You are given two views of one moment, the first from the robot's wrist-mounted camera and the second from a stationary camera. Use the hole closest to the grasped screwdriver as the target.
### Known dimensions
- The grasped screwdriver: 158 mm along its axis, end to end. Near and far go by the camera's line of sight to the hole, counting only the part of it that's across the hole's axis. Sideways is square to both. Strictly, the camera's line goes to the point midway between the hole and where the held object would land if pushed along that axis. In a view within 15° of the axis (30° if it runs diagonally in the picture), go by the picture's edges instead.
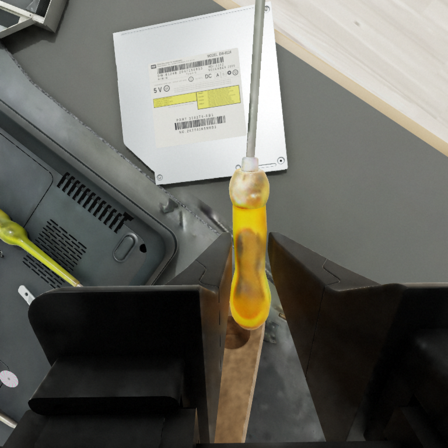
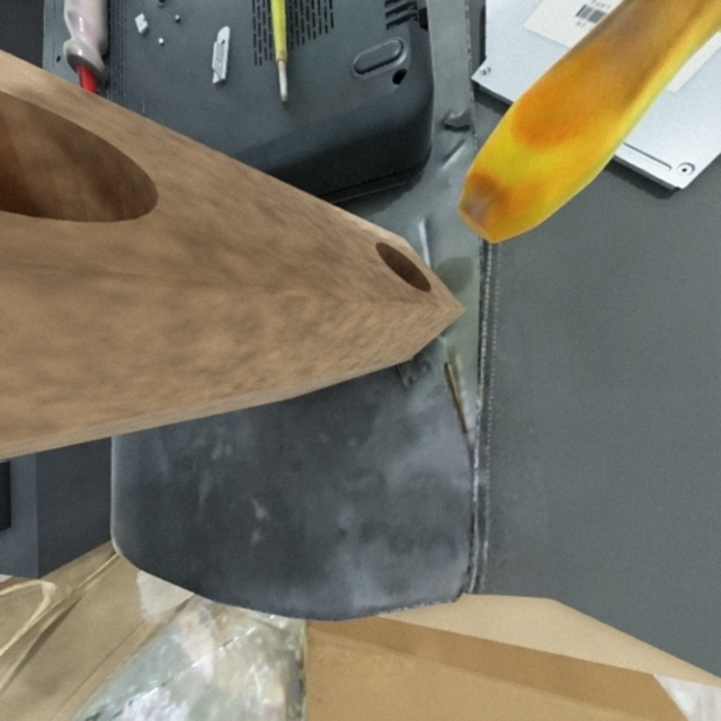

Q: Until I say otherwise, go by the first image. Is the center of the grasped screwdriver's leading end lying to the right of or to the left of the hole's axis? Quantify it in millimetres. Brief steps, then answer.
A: Leading end at (249, 322), hole at (231, 331)
Gap along the axis ≈ 19.8 mm
Pushed straight in, it lands at (248, 344)
Its miss has a component of 17.4 px right
Scale that way ≈ 1.68 px/mm
Offset = 17.4 / 1.68 = 10.4 mm
Answer: 10.4 mm right
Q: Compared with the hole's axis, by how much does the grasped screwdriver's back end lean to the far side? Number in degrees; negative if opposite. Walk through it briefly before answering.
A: If it were straight, the grasped screwdriver would be seen about 37° from end-on
It's seen about 45° from end-on
Its back end leans 45 - 37 = 8° to the far side, so its leading end points to the near side
Answer: +8
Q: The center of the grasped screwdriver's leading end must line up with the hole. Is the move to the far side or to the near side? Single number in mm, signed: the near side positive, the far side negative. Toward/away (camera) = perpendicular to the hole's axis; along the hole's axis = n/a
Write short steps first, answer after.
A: The first image: leading end at (249, 322), hole at (231, 331)
The second image: leading end at (474, 227), hole at (404, 266)
Let g be the gap along the axis, d the offset away from the first image's camera, and s the offset to the right in the first image
s ≈ 10.3 mm
In the first image it looks 4.4 mm out along the axis: 0.57 g + 0.82 d - 0.05 s = 4.4
In the second image it looks 16.4 mm out along the axis: 0.97 g + 0.24 d - 0.08 s = 16.4
Solving: g = 19.7 mm, d = -7.7 mm
Answer: -7.7
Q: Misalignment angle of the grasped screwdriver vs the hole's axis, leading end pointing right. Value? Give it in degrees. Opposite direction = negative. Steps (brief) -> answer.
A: Leading end at (249, 322)
50 mm back along its center line: (251, 238)
If it were straight, that would be at (252, 246)
The difference has a component of 1.1 px left
At about 2.27 px/mm, that's 1.1 / 2.27 = 0.5 mm
Its back end leans asin(0.5 / 50) = 1° that way, so its leading end points right
Answer: +1
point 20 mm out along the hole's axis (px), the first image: (231, 309)
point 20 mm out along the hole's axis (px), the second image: (453, 204)
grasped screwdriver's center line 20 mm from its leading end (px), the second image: (563, 132)
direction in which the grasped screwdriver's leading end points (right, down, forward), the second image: [-0.61, 0.62, 0.50]
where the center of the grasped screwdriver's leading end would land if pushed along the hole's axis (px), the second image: (416, 290)
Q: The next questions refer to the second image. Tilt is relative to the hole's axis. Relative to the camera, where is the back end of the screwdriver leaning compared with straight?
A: Away from the camera
